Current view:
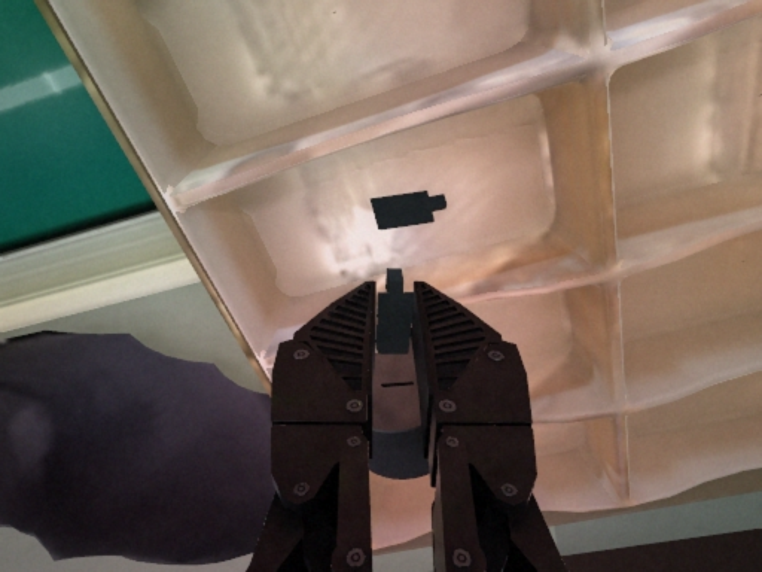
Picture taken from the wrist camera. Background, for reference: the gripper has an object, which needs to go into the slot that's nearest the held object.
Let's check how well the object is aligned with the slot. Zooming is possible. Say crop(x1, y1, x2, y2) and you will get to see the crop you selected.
crop(310, 230, 500, 420)
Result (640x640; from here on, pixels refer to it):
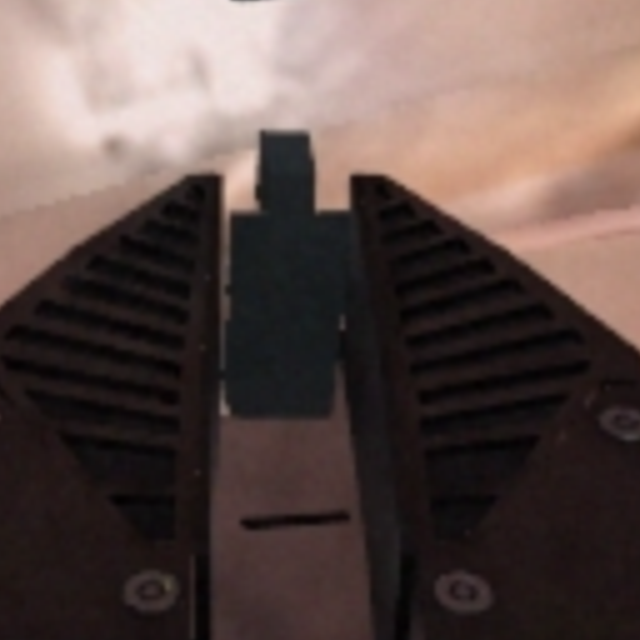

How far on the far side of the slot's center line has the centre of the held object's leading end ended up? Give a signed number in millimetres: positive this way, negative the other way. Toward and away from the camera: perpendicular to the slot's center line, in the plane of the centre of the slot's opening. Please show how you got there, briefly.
Leading end at (278, 420), slot at (295, 520)
Gap along the axis ≈ 17.0 mm
Pushed straight in, it lands at (296, 519)
Its miss has a component of 0.9 px further from the camera
Scale that way ≈ 5.25 px/mm
Offset = 0.9 / 5.25 = 0.2 mm
So: 0.2

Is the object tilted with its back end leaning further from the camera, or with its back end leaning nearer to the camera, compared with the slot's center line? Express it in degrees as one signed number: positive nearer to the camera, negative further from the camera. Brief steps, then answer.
If it were straight, the object would be seen about 51° from end-on
It's seen about 50° from end-on
Its back end leans 51 - 50 = 1° nearer to the camera, so its leading end points further from the camera
So: 1

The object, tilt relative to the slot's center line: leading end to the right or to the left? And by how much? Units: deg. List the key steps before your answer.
Leading end at (278, 420)
30 mm back along its center line: (287, 222)
If it were straight, that would be at (243, 222)
The difference has a component of 43.2 px to the right
At about 8.56 px/mm, that's 43.2 / 8.56 = 5.0 mm
Its back end leans asin(5.0 / 30) = 10° that way, so its leading end points to the left
So: left, 10°

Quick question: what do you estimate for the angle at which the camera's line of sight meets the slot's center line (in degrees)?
47°

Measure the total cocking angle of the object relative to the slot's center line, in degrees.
10°
